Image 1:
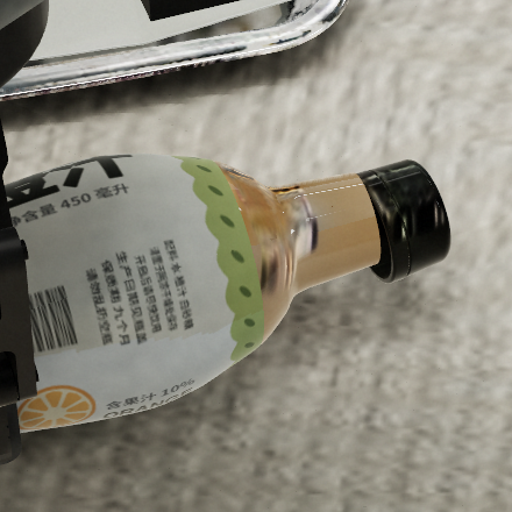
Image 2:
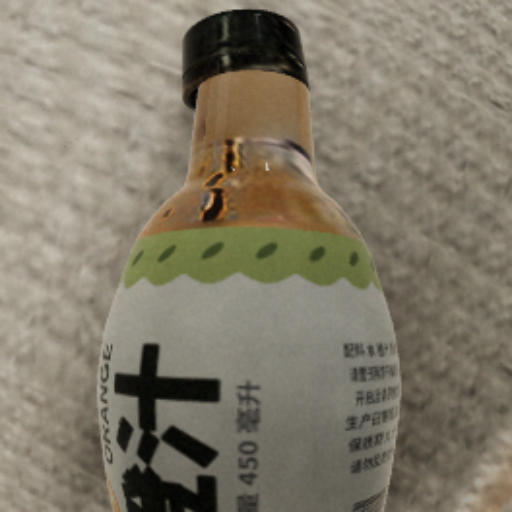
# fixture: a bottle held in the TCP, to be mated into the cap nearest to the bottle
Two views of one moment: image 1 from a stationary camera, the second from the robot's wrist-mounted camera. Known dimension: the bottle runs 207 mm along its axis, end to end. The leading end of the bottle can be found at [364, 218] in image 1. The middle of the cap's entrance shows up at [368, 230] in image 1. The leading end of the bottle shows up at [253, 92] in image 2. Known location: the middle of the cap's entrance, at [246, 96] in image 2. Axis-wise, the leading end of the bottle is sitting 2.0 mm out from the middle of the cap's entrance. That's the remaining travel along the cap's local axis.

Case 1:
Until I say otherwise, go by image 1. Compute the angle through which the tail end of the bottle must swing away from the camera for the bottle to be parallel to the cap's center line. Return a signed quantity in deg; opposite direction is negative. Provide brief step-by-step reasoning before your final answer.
Leading end at [364, 218]
50 mm back along its center line: [191, 264]
If it were straight, that would be at [197, 277]
The difference has a component of 2.6 px away from the camera
At about 0.91 px/mm, that's 2.6 / 0.91 = 2.9 mm
Its tail end leans asin(2.9 / 50) = 3° that way, so its leading end points towards the camera
=> -3
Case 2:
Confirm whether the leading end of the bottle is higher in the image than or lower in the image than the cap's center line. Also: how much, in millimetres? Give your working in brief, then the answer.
Leading end at [364, 218], cap at [368, 230]
Gap along the axis ≈ 2.0 mm
Pushed straight in, it lands at [370, 215]
Its miss has a component of 12.9 px up in the image
Scale that way ≈ 3.64 px/mm
Offset = 12.9 / 3.64 = 3.5 mm
=> higher, 3.5 mm
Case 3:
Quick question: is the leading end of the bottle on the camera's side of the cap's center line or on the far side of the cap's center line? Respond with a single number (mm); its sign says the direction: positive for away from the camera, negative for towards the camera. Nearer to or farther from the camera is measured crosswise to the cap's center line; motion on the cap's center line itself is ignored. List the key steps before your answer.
Image 1: leading end at [364, 218], cap at [368, 230]
Image 2: leading end at [253, 92], cap at [246, 96]
Let g be the gap along the axis, d the offset away from image 1's camera, and s the offset downward in image 1
s ≈ -3.5 mm
In image 1 it looks 0.1 mm out along the axis: 0.96 g + 0.3 d = 0.1
In image 2 it looks 1.8 mm across the axis (right is positive): -0.69 d + 0.72 s = 1.8
Solving: g = 2.1 mm, d = -6.3 mm
=> -6.3
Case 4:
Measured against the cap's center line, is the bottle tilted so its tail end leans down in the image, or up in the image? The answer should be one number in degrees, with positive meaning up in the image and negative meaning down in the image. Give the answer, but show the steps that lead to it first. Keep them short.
Leading end at [364, 218]
50 mm back along its center line: [191, 264]
If it were straight, that would be at [197, 277]
The difference has a component of 14.5 px up in the image
At about 3.7 px/mm, that's 14.5 / 3.7 = 3.9 mm
Its tail end leans asin(3.9 / 50) = 4° that way, so its leading end points down in the image
=> 4
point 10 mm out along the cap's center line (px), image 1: [336, 241]
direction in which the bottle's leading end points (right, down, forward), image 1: [0.94, -0.26, 0.24]
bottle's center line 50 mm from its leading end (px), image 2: [250, 296]
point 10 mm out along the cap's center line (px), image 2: [249, 131]
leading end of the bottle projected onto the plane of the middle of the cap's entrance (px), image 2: [252, 85]
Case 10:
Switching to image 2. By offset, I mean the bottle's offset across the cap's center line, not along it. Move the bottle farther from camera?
Yes
